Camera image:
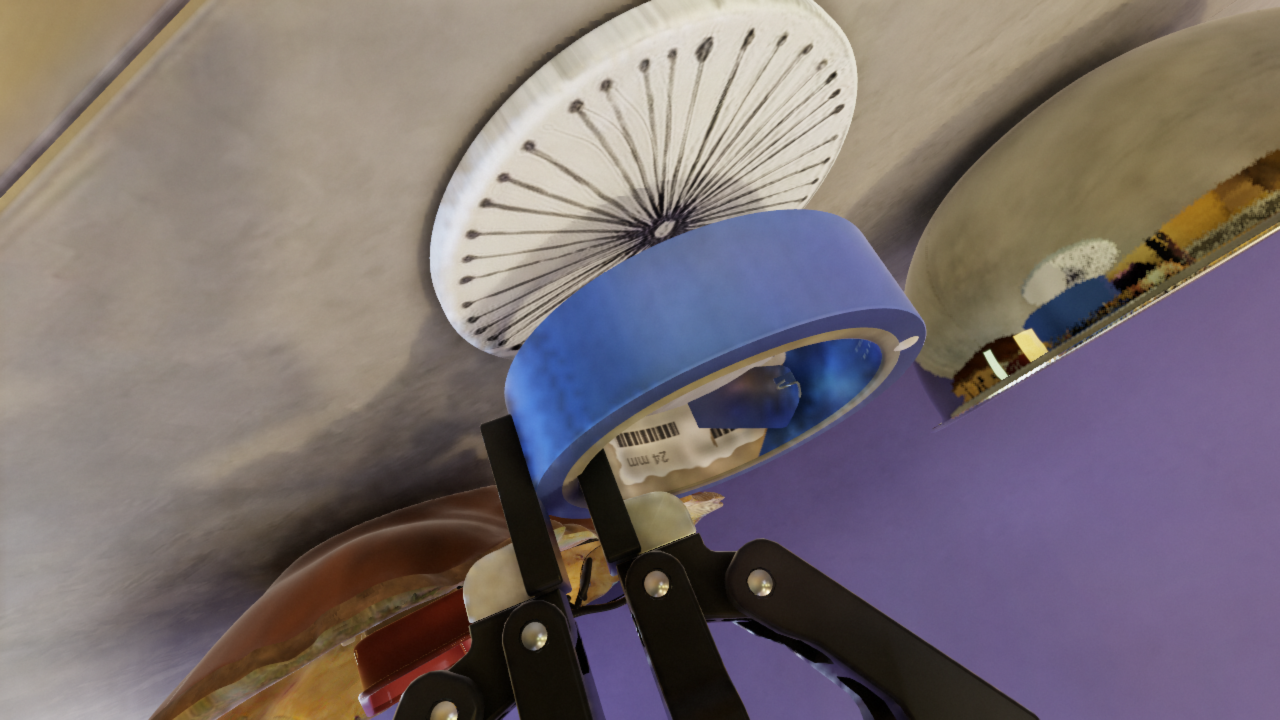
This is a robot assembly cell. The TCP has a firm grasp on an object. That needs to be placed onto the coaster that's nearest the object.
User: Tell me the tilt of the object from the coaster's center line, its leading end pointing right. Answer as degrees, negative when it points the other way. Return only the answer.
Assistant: 6

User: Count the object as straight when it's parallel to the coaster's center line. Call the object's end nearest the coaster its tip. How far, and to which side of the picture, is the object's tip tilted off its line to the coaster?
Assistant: 6° to the right

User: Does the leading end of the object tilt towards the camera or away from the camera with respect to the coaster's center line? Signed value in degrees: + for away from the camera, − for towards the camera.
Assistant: 6

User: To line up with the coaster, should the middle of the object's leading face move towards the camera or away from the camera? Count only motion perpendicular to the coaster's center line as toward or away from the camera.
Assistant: towards

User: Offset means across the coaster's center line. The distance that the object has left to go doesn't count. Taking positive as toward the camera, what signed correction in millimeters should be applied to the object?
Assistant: +19 mm
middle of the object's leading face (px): (691, 348)
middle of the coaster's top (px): (664, 231)
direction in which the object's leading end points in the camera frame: [-0.36, -0.83, 0.43]

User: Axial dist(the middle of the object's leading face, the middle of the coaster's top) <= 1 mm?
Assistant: no
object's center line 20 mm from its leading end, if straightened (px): (734, 414)
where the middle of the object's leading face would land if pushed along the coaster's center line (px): (649, 284)
